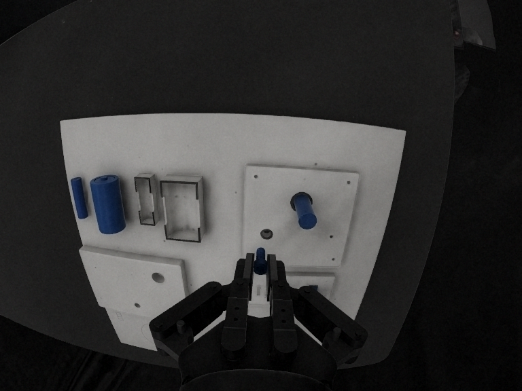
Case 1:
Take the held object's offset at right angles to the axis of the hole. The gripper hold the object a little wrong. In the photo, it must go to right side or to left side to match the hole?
Right side
